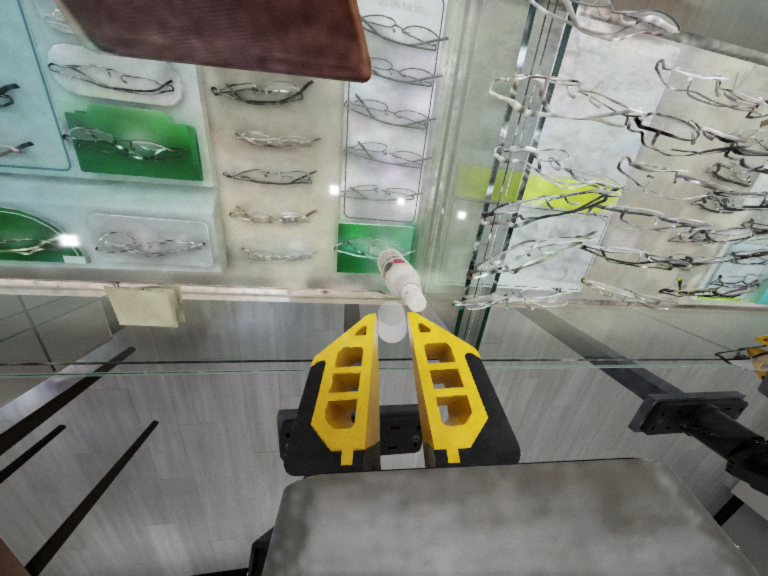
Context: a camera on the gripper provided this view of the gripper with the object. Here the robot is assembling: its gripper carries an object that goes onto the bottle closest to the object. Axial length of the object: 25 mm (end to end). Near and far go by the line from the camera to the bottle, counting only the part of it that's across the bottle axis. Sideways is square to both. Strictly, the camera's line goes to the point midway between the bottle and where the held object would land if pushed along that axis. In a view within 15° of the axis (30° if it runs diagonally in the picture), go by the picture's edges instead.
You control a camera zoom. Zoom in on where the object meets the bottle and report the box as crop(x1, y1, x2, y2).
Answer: crop(320, 240, 460, 380)
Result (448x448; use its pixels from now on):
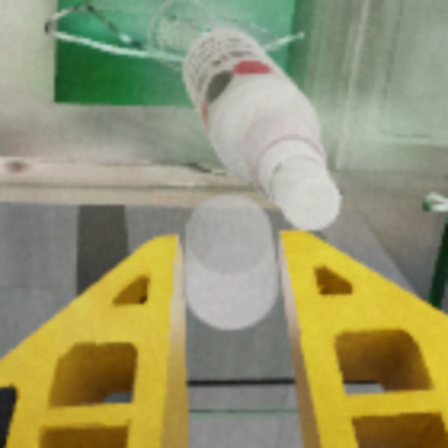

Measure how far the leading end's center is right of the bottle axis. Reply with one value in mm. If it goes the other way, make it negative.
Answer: -18.0

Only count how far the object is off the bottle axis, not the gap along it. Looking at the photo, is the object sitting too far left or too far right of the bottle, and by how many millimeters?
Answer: Too far left, 18.0 mm

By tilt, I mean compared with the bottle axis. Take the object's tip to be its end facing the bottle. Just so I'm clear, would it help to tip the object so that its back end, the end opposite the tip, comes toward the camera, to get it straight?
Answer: No

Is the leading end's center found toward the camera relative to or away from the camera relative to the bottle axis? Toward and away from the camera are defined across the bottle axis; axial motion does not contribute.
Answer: toward

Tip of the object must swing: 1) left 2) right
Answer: 1

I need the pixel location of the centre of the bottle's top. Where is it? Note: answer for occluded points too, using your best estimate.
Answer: (313, 206)

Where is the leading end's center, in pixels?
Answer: (228, 234)

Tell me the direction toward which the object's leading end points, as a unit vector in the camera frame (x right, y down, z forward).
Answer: [0.02, -0.25, 0.97]

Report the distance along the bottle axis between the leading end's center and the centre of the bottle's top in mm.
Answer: 15.9 mm

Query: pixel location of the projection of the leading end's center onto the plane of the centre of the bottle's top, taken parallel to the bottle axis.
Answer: (216, 200)
